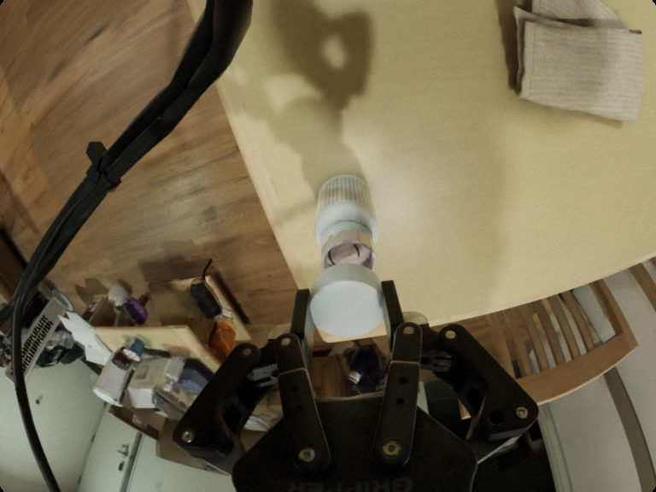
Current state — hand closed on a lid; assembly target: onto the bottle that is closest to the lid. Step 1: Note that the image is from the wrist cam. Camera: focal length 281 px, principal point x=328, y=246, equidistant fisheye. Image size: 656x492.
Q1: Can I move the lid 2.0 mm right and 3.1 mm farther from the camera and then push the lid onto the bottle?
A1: No. That move goes the wrong way. Tilt the lid's back end 7.9° farther from the camera, pivoting on its leading end. Shift the lid 2.0 mm right and 3.1 mm closer to the camera. Then push it straight on.
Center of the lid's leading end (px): x=347, y=293
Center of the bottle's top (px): x=349, y=262
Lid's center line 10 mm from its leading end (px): x=347, y=303
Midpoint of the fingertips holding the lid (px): x=347, y=296
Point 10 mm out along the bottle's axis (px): x=349, y=272
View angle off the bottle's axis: 40.2°
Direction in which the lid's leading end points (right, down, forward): [0.03, -0.48, 0.88]
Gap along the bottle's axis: 25.2 mm
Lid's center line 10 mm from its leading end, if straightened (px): x=347, y=305
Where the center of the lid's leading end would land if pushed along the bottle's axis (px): x=346, y=266
